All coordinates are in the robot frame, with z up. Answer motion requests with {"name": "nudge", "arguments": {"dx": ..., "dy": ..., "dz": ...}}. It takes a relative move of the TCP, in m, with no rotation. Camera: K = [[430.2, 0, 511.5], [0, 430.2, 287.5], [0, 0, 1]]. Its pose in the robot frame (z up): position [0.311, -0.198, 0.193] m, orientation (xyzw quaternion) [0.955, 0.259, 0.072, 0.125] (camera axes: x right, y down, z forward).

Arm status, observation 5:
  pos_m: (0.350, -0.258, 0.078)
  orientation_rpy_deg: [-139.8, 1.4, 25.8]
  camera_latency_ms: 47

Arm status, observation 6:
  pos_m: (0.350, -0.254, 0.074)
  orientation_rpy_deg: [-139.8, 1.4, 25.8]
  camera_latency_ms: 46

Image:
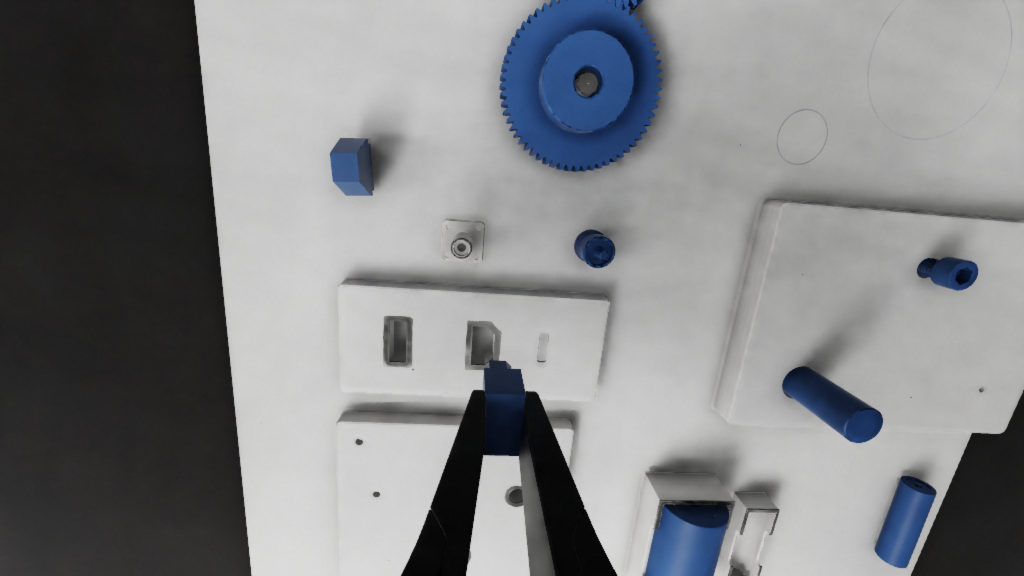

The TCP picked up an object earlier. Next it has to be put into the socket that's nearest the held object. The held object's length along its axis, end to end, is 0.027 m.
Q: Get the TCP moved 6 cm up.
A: {"name": "nudge", "arguments": {"dx": 0.000, "dy": 0.000, "dz": 0.060}}
